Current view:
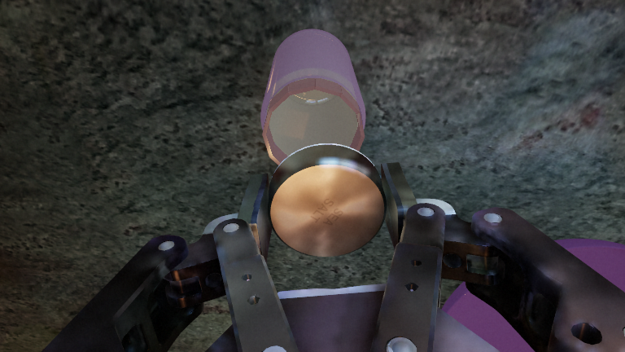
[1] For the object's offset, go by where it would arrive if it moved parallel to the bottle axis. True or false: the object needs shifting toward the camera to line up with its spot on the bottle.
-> True
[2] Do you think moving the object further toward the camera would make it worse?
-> No
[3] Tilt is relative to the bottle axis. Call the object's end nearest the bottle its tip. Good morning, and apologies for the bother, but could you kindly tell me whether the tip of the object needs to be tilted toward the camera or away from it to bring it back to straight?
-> Away
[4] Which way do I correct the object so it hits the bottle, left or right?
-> left
